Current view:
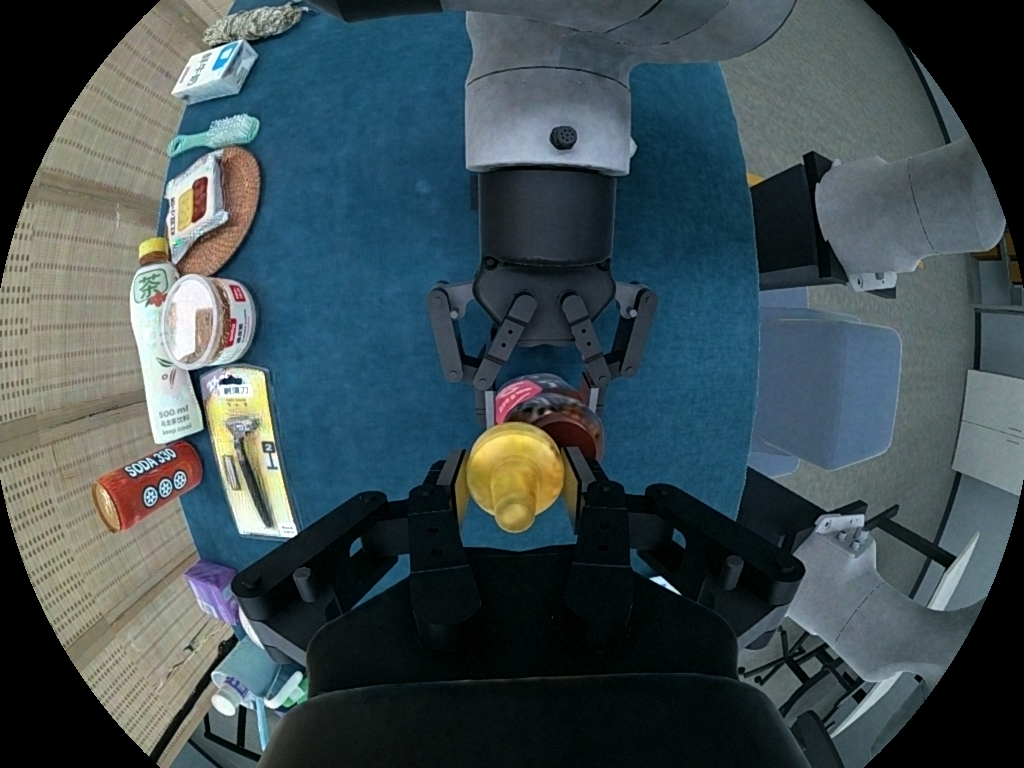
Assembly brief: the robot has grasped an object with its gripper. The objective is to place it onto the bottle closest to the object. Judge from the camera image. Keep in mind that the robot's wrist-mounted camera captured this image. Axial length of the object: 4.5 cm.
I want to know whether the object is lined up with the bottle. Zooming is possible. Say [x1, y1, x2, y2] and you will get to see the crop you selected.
[430, 370, 670, 610]
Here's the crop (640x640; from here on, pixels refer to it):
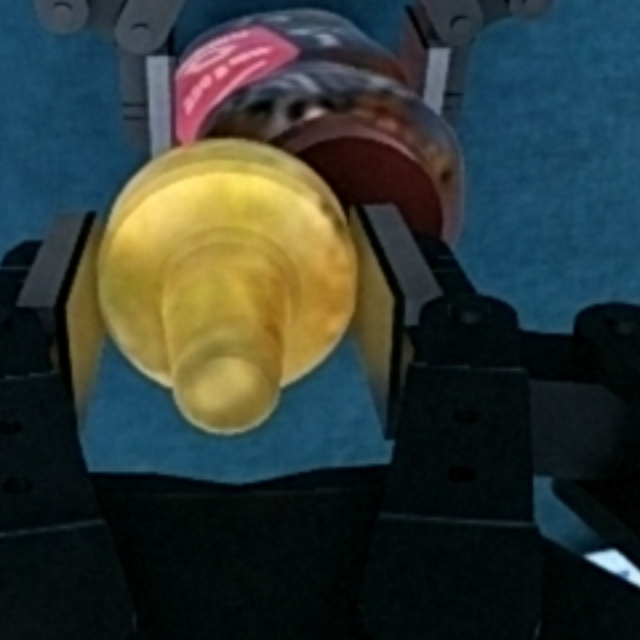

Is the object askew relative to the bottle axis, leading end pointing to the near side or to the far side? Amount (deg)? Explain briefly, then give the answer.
Leading end at (226, 255)
30 mm back along its center line: (227, 331)
If it were straight, that would be at (240, 331)
The difference has a component of 4.5 px to the near side
At about 6.33 px/mm, that's 4.5 / 6.33 = 0.7 mm
Its back end leans asin(0.7 / 30) = 1° that way, so its leading end points to the far side
=> Far side, 1°

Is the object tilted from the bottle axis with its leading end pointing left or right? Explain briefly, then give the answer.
Leading end at (226, 255)
30 mm back along its center line: (227, 331)
If it were straight, that would be at (240, 331)
The difference has a component of 11.6 px left
At about 7.1 px/mm, that's 11.6 / 7.1 = 1.6 mm
Its back end leans asin(1.6 / 30) = 3° that way, so its leading end points right
=> Right

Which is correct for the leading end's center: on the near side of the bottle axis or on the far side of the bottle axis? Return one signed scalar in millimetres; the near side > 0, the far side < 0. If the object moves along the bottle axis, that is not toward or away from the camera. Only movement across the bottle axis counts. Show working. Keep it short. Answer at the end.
Leading end at (226, 255), bottle at (348, 232)
Gap along the axis ≈ 12.5 mm
Pushed straight on, it lands at (222, 230)
Its miss has a component of 45.3 px to the near side
Scale that way ≈ 5.05 px/mm
Offset = 45.3 / 5.05 = 9.0 mm
=> 9.0
